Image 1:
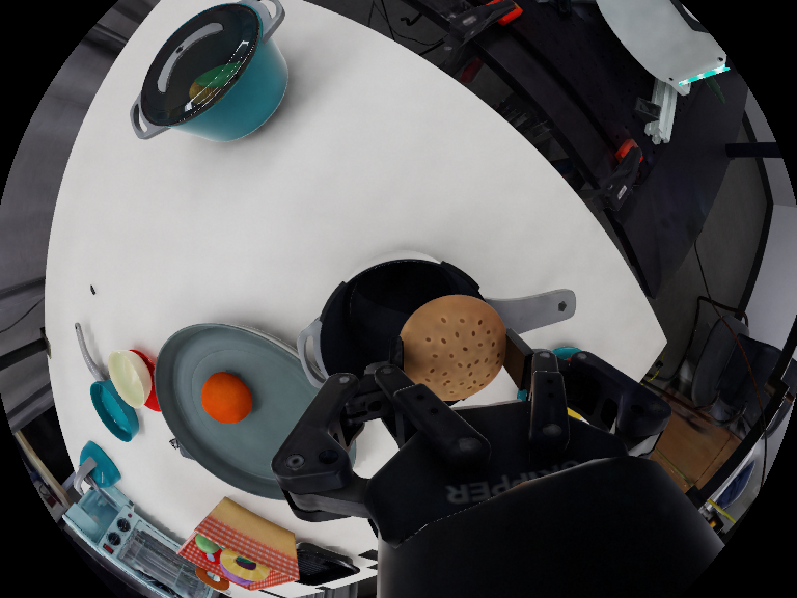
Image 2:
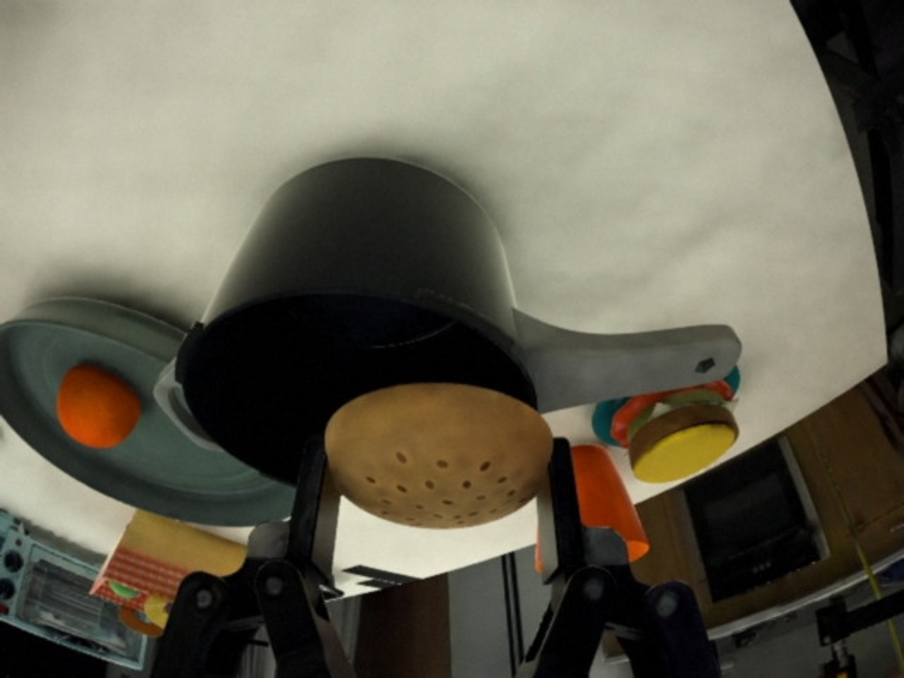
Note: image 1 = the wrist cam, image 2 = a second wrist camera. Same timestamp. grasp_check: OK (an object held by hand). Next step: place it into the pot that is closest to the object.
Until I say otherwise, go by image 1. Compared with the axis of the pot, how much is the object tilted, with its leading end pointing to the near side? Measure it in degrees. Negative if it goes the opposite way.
1.1
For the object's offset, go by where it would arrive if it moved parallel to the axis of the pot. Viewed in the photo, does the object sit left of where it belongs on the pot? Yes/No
No
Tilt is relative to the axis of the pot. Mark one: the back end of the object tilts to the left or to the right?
left
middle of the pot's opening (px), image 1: (408, 348)
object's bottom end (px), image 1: (452, 347)
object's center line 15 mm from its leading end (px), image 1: (456, 359)
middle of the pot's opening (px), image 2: (355, 424)
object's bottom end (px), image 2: (438, 446)
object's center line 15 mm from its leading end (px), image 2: (435, 493)
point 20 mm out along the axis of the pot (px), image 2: (349, 482)
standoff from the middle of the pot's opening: 9.6 mm
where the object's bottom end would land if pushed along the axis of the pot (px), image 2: (438, 419)
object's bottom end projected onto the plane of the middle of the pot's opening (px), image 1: (449, 341)
